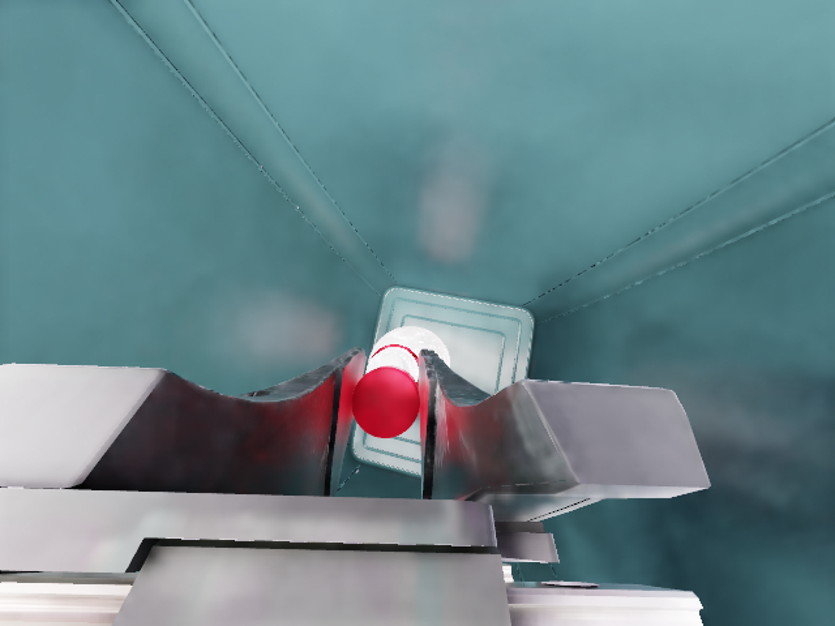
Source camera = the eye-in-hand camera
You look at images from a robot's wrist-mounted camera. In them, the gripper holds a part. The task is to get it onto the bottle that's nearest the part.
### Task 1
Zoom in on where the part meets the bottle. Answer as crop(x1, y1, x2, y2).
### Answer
crop(300, 310, 480, 490)
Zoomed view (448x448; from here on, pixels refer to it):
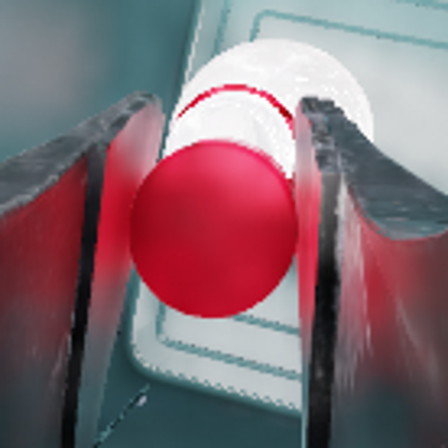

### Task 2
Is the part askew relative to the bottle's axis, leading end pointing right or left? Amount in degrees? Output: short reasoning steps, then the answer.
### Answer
Leading end at (219, 217)
10 mm back along its center line: (214, 225)
If it were straight, that would be at (207, 227)
The difference has a component of 6.6 px right
At about 5.32 px/mm, that's 6.6 / 5.32 = 1.2 mm
Its rear end leans asin(1.2 / 10) = 7° that way, so its leading end points left
Answer: left, 7 deg

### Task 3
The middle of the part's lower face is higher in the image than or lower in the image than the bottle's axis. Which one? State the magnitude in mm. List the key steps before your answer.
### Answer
Leading end at (219, 217), bottle at (220, 158)
Gap along the axis ≈ 3.8 mm
Pushed straight on, it lands at (224, 214)
Its miss has a component of 55.3 px down in the image
Scale that way ≈ 4.98 px/mm
Offset = 55.3 / 4.98 = 11.1 mm
Answer: lower, 11.1 mm

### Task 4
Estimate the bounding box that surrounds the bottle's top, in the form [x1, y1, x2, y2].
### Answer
[163, 99, 279, 220]

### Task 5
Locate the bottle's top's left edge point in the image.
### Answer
(162, 158)

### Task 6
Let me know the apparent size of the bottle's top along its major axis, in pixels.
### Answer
122 px

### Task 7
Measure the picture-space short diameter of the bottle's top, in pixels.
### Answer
116 px

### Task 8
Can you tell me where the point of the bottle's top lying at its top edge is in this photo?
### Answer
(221, 98)

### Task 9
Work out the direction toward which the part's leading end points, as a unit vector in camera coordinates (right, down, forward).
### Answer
[-0.01, 0.17, 0.99]

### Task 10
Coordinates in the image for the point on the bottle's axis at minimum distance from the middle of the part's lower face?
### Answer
(216, 160)
